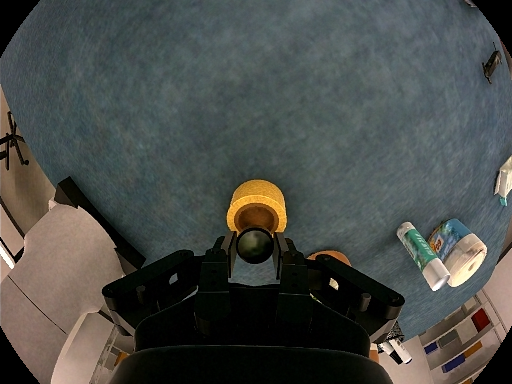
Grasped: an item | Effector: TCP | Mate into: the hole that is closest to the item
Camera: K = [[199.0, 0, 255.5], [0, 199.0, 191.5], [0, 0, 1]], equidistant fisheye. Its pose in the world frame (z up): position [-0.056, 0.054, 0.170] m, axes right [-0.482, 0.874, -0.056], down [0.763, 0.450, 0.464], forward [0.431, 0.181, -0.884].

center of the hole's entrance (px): (256, 221)
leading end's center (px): (254, 241)
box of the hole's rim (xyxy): [238, 206, 274, 235]
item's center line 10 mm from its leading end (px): (254, 244)
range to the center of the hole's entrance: 17.3 cm
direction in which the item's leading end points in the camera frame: [0.02, -0.01, 1.00]
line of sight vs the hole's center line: 36°
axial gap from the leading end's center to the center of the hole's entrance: 1.56 cm
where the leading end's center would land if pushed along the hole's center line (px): (256, 230)
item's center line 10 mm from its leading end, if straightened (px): (254, 249)

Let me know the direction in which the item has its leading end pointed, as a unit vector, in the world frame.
[0.41, 0.19, -0.89]

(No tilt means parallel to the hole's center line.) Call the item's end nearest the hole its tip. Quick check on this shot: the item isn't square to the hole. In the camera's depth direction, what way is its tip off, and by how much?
Away from the camera, 27°

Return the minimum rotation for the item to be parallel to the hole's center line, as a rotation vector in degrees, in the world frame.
[-11, 24, 0]

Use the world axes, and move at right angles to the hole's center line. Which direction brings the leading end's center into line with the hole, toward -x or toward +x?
-x

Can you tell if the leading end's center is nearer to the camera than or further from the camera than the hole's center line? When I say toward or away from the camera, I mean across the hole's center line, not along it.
further

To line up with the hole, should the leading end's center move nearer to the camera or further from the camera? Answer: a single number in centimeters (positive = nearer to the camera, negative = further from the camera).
+0.91

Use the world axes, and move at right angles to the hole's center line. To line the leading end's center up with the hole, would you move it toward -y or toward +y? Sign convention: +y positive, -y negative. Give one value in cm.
-0.41
